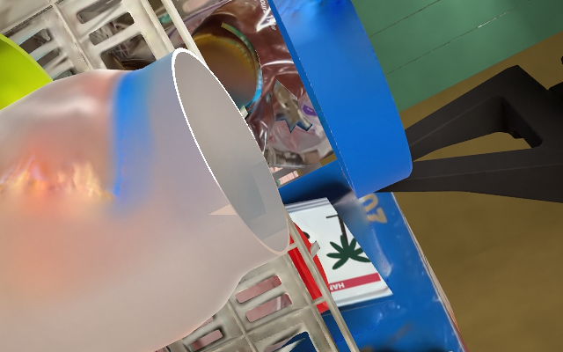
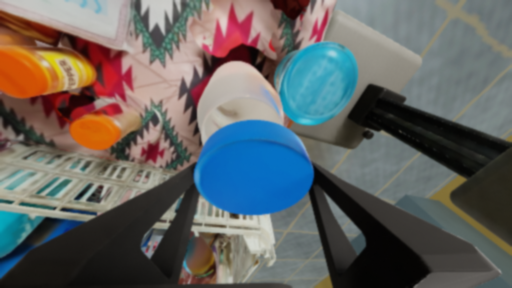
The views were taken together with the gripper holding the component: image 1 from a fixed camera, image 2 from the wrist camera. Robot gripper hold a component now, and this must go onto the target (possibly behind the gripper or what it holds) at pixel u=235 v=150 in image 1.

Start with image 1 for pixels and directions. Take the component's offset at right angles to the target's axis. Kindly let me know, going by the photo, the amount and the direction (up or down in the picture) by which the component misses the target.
Up, 8.0 mm

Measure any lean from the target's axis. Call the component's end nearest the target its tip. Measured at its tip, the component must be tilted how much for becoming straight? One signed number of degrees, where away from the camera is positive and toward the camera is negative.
+7°

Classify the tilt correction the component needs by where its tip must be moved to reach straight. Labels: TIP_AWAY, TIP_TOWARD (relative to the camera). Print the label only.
TIP_AWAY

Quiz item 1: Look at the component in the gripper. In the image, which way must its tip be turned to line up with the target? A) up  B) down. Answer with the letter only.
B

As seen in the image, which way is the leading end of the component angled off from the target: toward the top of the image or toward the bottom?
top

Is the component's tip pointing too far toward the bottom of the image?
No

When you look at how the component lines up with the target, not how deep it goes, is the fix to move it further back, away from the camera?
No
